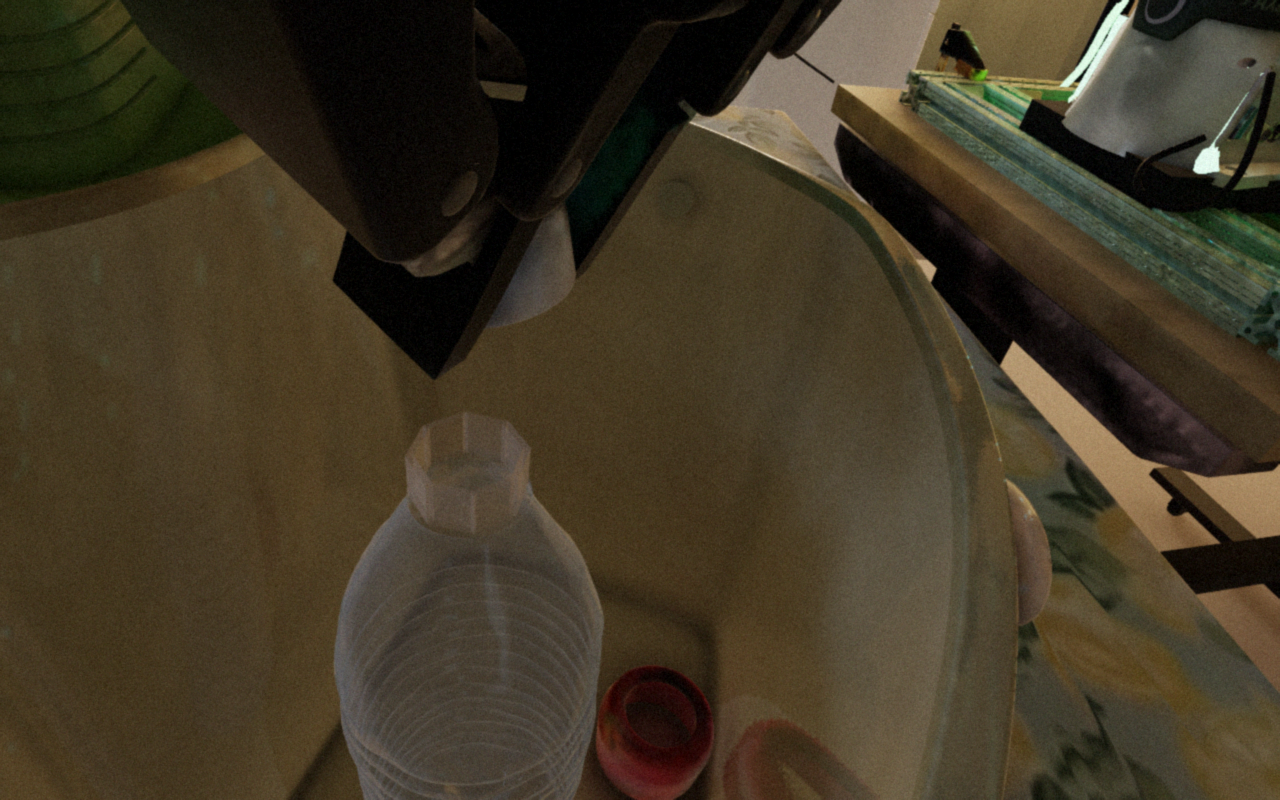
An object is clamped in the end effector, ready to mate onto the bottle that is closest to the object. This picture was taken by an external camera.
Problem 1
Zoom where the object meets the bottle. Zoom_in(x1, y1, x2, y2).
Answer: zoom_in(320, 220, 690, 590)
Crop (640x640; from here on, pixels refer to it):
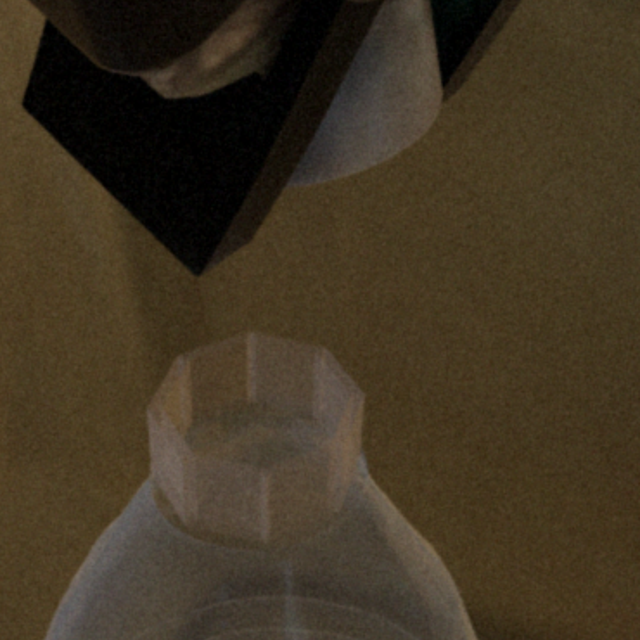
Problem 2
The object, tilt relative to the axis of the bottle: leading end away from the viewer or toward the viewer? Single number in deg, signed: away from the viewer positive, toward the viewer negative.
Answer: -6.2
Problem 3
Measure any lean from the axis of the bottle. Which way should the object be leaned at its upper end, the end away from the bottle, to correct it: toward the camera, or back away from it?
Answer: Toward the camera
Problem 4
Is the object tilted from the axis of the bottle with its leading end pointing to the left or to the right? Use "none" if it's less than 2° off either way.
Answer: right
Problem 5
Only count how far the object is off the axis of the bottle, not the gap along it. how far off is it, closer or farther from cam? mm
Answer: farther, 0.8 mm
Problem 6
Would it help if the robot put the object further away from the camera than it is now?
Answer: No
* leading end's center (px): [292, 121]
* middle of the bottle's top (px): [258, 400]
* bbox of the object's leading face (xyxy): [138, 58, 444, 197]
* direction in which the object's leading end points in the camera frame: [0.06, 0.82, 0.57]
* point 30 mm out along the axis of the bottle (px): [258, 172]
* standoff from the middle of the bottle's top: 35.3 mm
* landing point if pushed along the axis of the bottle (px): [286, 395]
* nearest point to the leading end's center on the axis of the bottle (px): [258, 125]
